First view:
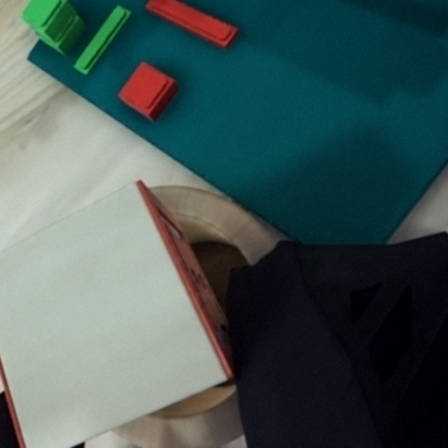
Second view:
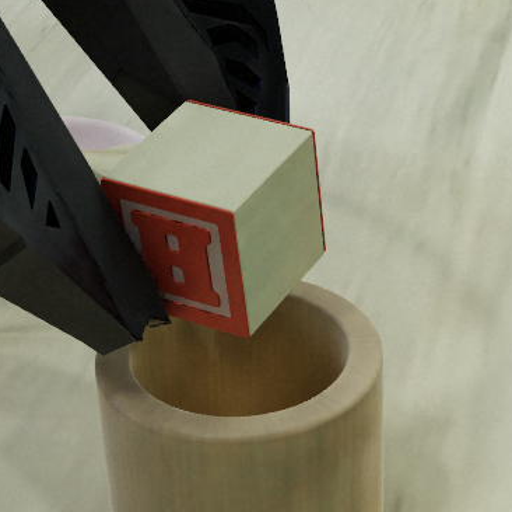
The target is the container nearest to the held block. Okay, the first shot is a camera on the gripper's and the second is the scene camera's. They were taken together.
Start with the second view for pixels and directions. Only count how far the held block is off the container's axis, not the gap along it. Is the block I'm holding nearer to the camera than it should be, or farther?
It's farther than it should be.

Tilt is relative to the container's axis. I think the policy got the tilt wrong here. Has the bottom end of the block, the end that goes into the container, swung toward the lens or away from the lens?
away

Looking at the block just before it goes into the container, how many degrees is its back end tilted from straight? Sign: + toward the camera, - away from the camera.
+4.1°

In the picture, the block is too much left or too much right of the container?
Too much left

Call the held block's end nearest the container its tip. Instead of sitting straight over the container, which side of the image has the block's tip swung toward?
Right
